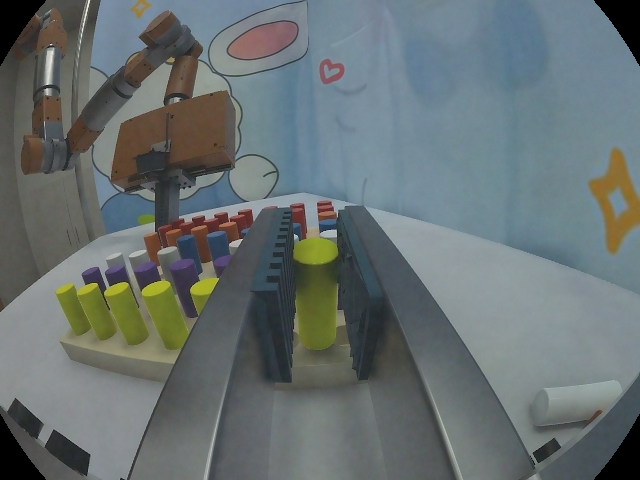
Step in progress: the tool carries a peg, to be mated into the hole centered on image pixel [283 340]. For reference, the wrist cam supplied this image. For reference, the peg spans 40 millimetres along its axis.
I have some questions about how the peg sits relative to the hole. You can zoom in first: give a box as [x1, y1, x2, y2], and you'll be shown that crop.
[230, 200, 450, 420]
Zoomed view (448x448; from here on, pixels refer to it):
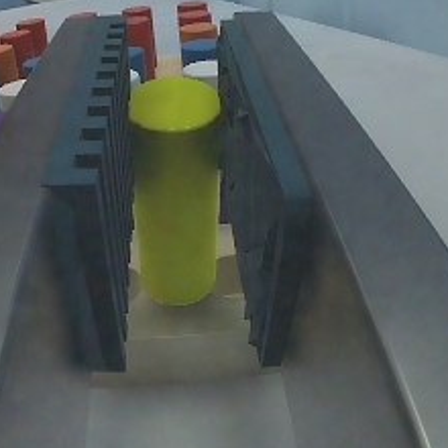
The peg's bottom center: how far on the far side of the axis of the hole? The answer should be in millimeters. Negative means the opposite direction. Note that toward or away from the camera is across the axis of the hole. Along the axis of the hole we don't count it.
-7.1
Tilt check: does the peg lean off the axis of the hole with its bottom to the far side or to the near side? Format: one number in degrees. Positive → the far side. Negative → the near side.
13
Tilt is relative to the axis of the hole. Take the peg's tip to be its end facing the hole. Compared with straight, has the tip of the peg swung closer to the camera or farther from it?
farther
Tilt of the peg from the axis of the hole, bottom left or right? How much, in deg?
Left, 2 degrees
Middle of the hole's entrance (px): (108, 285)
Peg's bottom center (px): (178, 276)
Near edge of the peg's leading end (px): (185, 306)
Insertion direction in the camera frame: [0.09, 0.94, 0.32]
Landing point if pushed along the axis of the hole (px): (180, 296)
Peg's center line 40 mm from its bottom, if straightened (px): (154, 79)
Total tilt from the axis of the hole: 13 degrees
